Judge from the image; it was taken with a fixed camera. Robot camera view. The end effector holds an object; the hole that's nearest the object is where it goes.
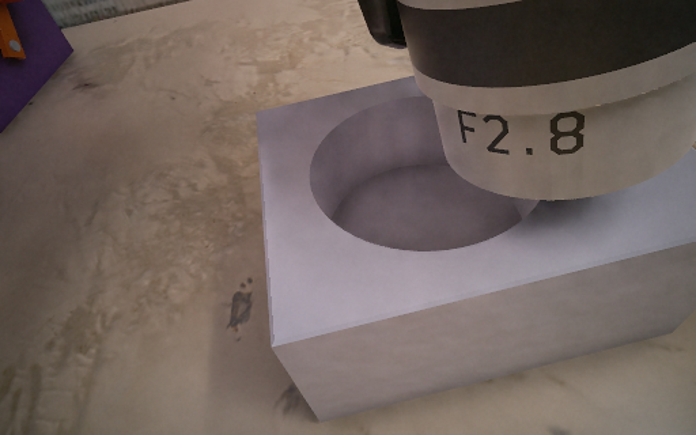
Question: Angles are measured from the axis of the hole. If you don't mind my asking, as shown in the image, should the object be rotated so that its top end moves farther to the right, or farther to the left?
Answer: Its top end should move 13° farther to the right.
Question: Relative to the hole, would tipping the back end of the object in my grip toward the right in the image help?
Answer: Yes
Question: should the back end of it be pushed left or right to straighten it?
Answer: right
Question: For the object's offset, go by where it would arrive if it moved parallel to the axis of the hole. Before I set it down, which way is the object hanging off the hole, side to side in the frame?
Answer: Right
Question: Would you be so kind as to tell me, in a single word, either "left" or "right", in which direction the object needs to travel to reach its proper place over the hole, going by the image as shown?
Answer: left
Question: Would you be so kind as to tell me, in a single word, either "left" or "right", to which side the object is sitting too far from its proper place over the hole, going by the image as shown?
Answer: right
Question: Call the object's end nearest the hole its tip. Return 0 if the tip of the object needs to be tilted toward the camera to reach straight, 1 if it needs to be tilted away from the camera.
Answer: 1
